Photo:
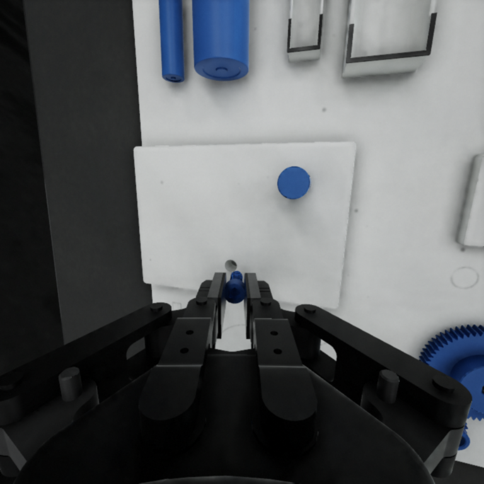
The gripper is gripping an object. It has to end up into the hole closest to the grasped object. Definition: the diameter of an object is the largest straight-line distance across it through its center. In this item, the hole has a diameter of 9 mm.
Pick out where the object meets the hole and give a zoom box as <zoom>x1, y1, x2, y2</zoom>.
<zoom>190, 240, 290, 340</zoom>
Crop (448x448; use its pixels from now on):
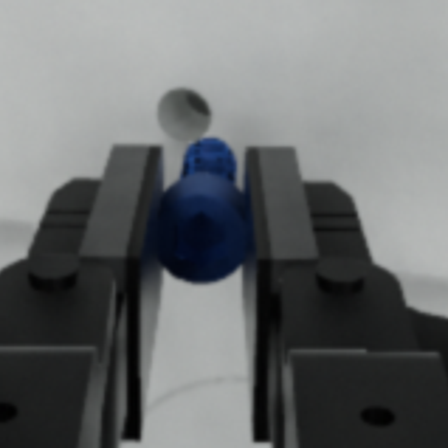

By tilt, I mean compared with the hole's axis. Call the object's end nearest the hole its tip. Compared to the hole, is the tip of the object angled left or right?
Left.

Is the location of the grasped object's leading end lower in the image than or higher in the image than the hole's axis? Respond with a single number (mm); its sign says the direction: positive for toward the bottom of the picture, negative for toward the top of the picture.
4

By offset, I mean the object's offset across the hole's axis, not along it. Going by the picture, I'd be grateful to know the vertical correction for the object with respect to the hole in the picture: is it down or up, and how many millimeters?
Up, 4 mm

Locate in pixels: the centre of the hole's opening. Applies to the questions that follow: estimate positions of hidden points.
(183, 115)

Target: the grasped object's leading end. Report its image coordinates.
(210, 162)

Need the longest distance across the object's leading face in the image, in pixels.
54

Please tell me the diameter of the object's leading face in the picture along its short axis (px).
50

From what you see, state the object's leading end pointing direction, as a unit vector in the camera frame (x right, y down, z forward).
[0.02, -0.23, 0.97]

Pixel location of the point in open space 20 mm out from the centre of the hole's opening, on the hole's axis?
(140, 157)

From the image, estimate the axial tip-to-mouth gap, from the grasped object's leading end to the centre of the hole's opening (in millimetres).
9

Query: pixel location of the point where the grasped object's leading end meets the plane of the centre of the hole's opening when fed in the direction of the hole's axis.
(226, 143)

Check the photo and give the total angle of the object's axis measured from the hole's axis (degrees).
14.2

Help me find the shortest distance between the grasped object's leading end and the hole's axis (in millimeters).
8
